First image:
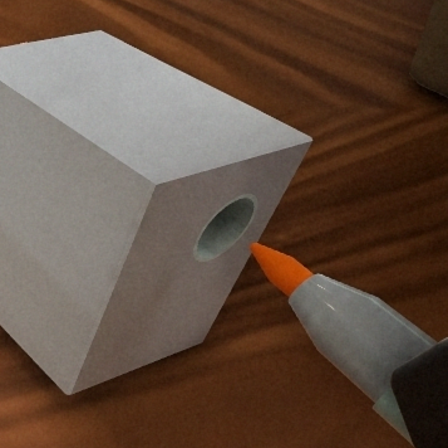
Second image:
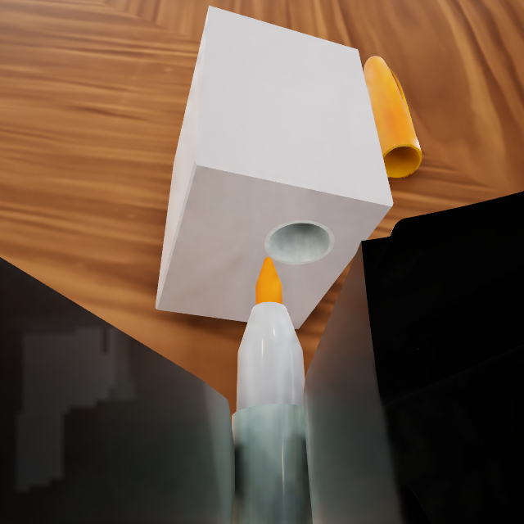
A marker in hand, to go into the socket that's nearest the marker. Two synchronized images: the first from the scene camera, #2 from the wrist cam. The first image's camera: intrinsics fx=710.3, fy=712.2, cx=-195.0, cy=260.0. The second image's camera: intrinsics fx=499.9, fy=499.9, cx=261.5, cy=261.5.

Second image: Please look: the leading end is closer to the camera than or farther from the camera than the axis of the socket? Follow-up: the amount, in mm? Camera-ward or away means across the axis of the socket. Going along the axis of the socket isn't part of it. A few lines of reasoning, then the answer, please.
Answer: The second image: leading end at (268,256), socket at (299,243)
The first image: leading end at (250,243), socket at (225,228)
Let g be the gap along the axis, d the offset away from the second image's camera, and s the offset to the right in the second image
s ≈ -5.7 mm
In the second image it looks 1.7 mm out along the axis: 0.79 g + 0.61 d + 0.02 s = 1.7
In the first image it looks -0.2 mm across the axis (down is positive): 0.59 d - 0.81 s = -0.2
Solving: g = 8.6 mm, d = -8.2 mm
Answer: 8.2 mm closer
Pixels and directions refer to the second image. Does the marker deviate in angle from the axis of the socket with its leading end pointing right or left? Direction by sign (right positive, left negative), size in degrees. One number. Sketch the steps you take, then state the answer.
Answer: Leading end at (268,256)
30 mm back along its center line: (271,445)
If it were straight, that would be at (273,437)
The difference has a component of 3.6 px left
At about 7.3 px/mm, that's 3.6 / 7.3 = 0.5 mm
Its rear end leans asin(0.5 / 30) = 1° that way, so its leading end points right
Answer: 1
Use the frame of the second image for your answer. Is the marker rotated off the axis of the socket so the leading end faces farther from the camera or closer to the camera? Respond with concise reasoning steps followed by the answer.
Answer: If it were straight, the marker would be seen about 53° from end-on
It's seen about 63° from end-on
Its rear end leans 63 - 53 = 10° farther from the camera, so its leading end points closer to the camera
Answer: Closer
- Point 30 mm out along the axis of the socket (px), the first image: (404,347)
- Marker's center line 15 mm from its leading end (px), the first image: (337,316)
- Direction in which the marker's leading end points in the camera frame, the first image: [-0.45, -0.69, 0.57]
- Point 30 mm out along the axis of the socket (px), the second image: (310,395)
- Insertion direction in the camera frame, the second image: [-0.02, -0.81, 0.59]
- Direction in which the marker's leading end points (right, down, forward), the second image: [-0.01, -0.89, 0.45]
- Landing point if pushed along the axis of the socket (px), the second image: (266,217)
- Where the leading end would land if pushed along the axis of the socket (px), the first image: (203,212)
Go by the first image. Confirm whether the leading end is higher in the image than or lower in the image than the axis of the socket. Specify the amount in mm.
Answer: 0.2 mm higher
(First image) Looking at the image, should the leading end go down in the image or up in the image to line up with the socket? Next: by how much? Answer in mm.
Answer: 0.2 mm down
